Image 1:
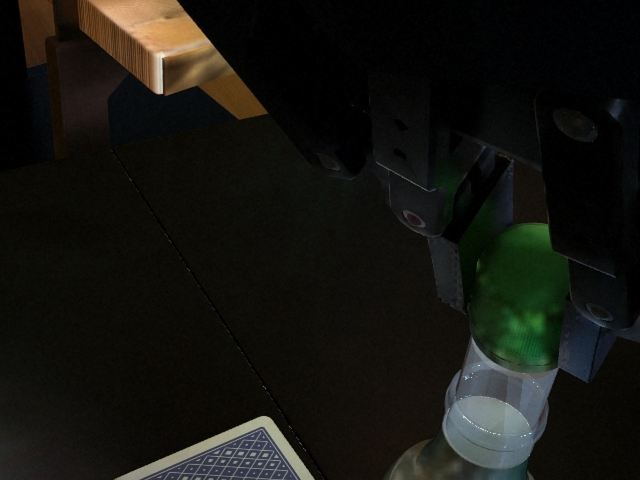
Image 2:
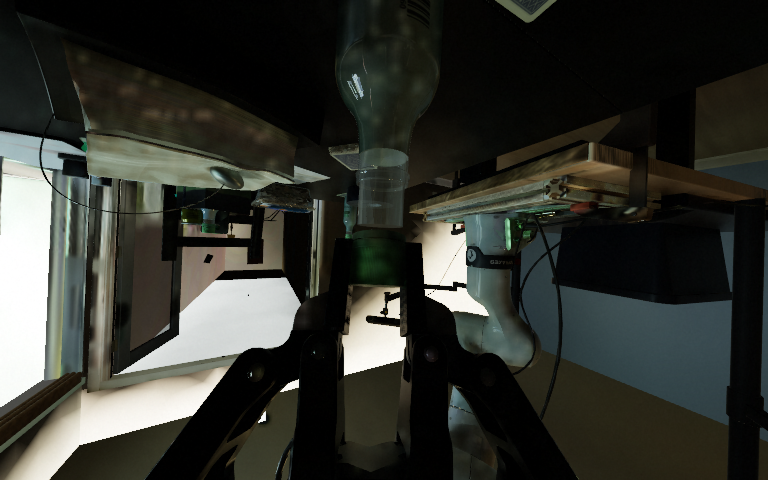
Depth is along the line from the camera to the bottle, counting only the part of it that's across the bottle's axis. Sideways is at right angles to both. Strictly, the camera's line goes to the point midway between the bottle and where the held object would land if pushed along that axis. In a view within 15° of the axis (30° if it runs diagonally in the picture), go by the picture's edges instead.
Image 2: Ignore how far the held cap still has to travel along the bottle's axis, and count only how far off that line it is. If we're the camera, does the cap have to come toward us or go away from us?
toward us

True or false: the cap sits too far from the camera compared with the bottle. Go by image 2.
True

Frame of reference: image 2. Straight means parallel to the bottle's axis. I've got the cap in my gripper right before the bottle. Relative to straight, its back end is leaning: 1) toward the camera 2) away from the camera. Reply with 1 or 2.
1

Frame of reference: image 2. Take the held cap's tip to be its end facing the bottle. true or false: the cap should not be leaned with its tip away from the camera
true

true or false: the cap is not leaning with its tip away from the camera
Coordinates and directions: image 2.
false
